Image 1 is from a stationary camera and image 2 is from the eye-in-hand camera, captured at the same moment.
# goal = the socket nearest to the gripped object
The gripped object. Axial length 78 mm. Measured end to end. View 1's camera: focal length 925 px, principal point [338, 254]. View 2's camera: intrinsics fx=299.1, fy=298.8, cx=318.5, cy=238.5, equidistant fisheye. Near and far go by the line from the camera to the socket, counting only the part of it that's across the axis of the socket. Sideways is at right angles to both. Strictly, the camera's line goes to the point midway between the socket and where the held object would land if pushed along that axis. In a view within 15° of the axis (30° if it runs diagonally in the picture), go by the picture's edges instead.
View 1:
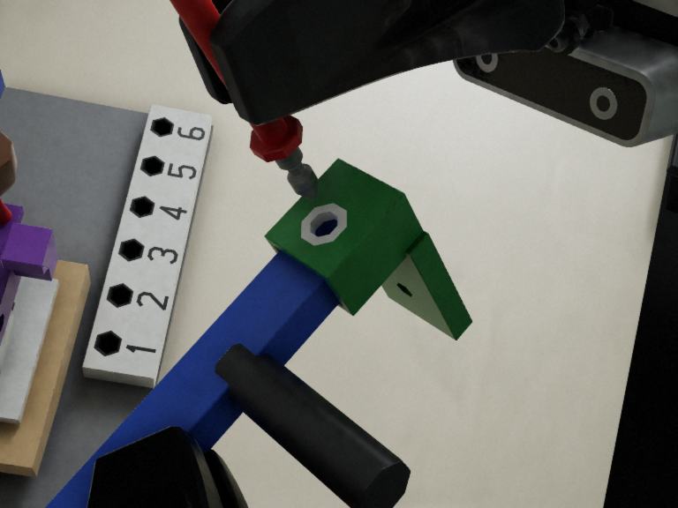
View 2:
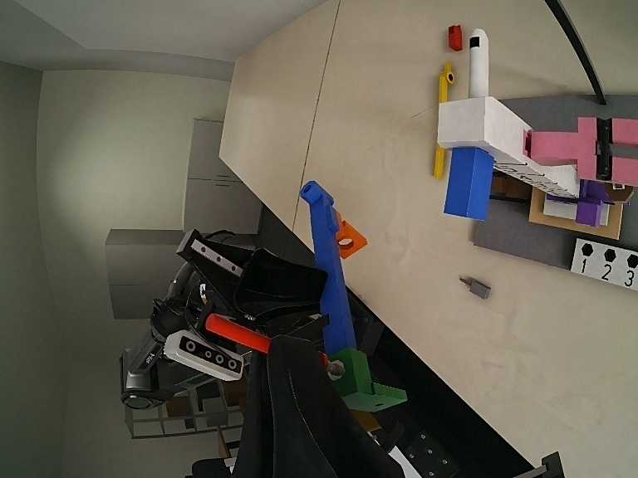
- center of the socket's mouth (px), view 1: [324, 224]
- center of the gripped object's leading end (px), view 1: [312, 194]
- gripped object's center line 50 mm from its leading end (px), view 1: [211, 33]
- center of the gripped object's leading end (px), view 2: [342, 371]
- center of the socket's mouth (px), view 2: [335, 370]
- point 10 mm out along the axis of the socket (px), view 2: [323, 366]
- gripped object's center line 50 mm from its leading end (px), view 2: [268, 345]
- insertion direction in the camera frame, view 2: [0.65, 0.50, 0.58]
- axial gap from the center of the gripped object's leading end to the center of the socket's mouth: 2.9 mm
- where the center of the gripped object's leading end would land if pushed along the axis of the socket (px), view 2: [346, 372]
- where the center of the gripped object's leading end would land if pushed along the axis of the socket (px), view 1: [317, 201]
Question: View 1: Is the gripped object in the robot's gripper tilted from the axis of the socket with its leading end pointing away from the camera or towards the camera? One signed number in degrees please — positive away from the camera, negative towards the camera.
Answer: 1
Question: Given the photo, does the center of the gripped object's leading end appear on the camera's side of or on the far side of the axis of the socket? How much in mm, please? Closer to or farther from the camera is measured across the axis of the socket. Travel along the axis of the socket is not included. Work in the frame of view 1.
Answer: far side, 7.2 mm
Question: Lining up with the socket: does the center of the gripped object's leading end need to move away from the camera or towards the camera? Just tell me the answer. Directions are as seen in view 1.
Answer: towards
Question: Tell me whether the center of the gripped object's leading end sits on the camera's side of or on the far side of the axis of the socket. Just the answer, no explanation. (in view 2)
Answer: camera's side
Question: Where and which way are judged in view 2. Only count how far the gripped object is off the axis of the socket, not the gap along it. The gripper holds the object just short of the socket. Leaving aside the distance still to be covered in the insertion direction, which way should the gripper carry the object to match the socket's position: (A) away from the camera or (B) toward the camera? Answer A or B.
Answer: A
